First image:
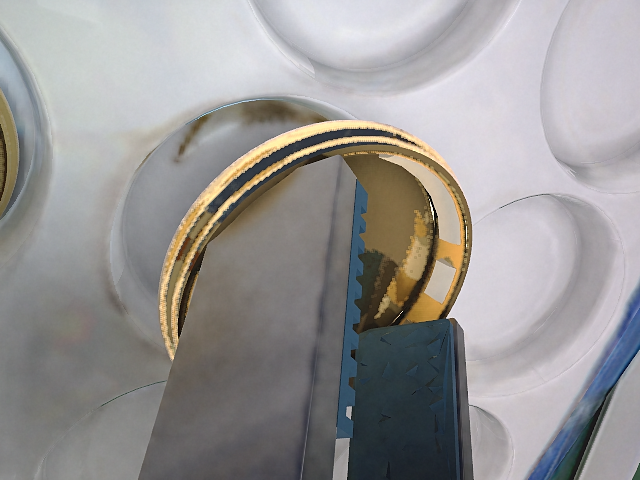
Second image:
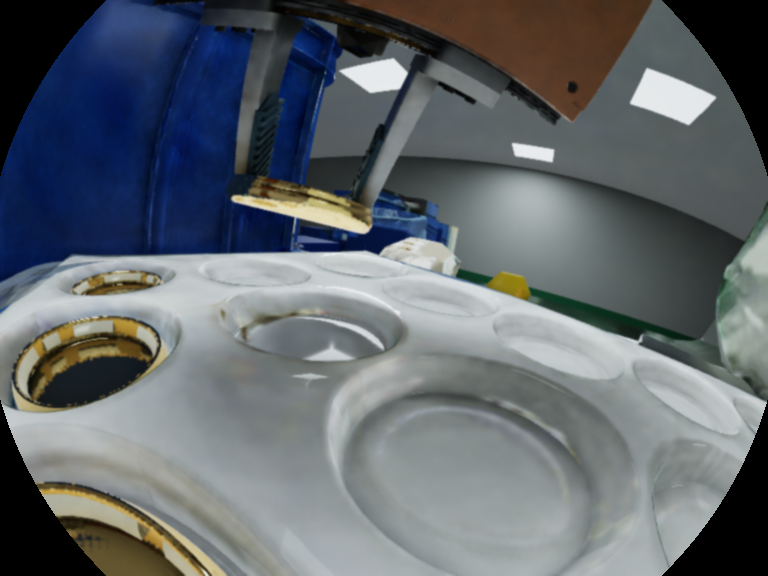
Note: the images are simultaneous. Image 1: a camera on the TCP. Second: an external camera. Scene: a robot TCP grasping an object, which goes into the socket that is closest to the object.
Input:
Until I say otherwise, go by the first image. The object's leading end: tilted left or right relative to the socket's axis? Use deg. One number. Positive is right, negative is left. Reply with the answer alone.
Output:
-5
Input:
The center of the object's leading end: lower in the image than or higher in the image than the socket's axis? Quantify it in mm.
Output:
Higher, 14 mm
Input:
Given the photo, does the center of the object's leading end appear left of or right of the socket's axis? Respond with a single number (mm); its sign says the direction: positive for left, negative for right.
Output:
+1
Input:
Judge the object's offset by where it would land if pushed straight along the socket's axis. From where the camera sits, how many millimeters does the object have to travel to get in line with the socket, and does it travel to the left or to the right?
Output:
1 mm, to the right
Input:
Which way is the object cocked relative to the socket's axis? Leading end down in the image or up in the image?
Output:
Up
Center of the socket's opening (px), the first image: [270, 244]
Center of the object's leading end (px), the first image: [316, 268]
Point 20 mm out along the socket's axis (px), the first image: [292, 279]
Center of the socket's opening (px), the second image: [313, 311]
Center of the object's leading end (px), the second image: [296, 216]
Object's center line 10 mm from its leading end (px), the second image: [302, 194]
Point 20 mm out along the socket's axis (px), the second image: [318, 268]
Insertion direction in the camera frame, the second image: [-0.16, 0.96, 0.23]
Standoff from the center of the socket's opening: 41 mm
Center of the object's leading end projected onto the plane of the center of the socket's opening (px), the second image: [287, 304]
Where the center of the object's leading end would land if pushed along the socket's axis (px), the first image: [263, 198]
